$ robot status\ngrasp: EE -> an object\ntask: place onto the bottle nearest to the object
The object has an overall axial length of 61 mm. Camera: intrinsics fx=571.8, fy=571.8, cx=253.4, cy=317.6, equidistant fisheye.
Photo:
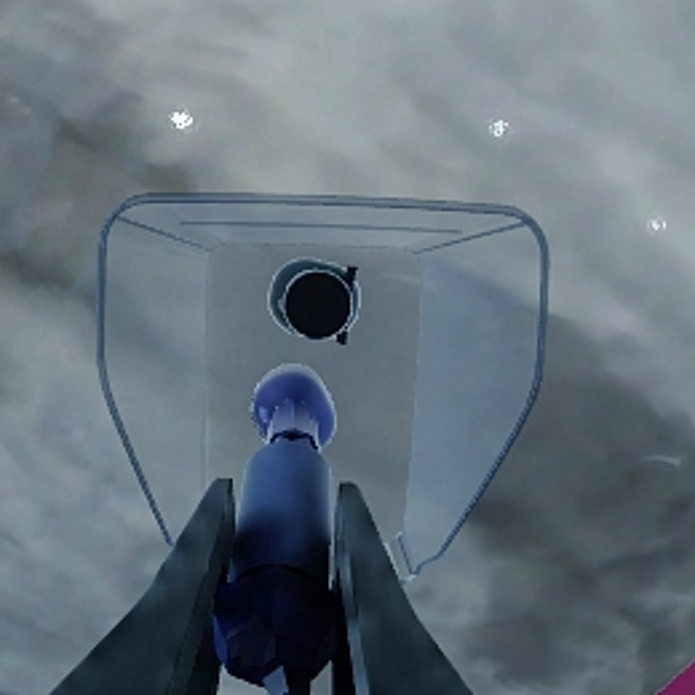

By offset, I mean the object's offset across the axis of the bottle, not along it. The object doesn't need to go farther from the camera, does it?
Yes, it does.

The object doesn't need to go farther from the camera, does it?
Yes, it does.

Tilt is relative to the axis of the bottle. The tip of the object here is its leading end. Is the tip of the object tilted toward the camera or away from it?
toward
